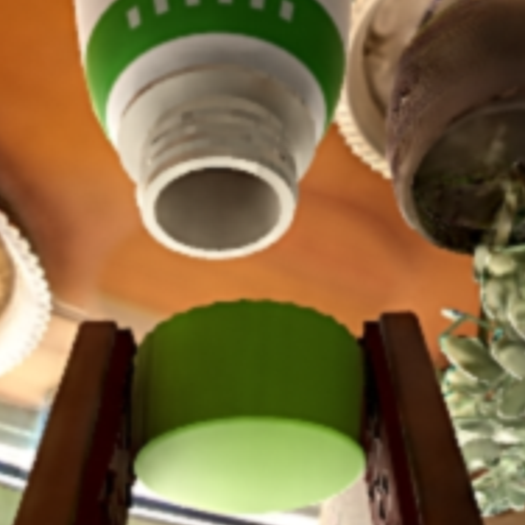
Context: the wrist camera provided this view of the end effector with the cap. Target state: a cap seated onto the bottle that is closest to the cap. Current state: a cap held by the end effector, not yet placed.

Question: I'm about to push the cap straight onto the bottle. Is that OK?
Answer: Not yet. Move the cap 3.9 mm left and 1.7 mm farther from the camera. Then guide it straight on.
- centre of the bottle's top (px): (217, 211)
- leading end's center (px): (247, 366)
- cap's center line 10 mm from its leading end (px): (249, 430)
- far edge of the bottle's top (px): (219, 258)
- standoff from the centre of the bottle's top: 29.9 mm
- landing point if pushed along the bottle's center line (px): (242, 203)
